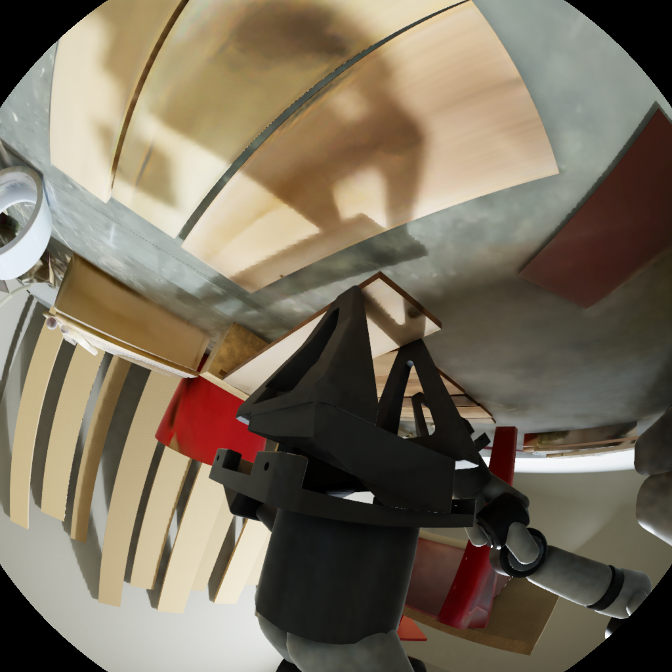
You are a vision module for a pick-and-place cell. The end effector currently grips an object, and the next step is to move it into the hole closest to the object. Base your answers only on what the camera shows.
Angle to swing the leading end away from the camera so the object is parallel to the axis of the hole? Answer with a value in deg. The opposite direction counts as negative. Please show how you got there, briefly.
If it were straight, the object would be seen about 19° from end-on
It's seen about 24° from end-on
Its rear end leans 24 - 19 = 5° away from the camera, so its leading end points towards the camera
So: 5
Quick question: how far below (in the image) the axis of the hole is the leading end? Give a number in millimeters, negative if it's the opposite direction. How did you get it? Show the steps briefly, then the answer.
Leading end at x=243, y=389, hole at x=240, y=383
Gap along the axis ≈ 0.5 mm
Pushed straight in, it lands at x=243, y=389
Its miss has a component of 6.1 px down in the image
Scale that way ≈ 0.91 px/mm
Offset = 6.1 / 0.91 = 6.7 mm
So: 6.7
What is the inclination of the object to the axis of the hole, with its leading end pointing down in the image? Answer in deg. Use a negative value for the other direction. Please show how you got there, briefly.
Leading end at x=243, y=389
50 mm back along its center line: x=262, y=379
If it were straight, that would be at x=260, y=388
The difference has a component of 8.9 px up in the image
At about 1.06 px/mm, that's 8.9 / 1.06 = 8.4 mm
Its rear end leans asin(8.4 / 50) = 10° that way, so its leading end points down in the image
So: 10
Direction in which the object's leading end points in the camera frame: [-0.63, 0.34, 0.69]
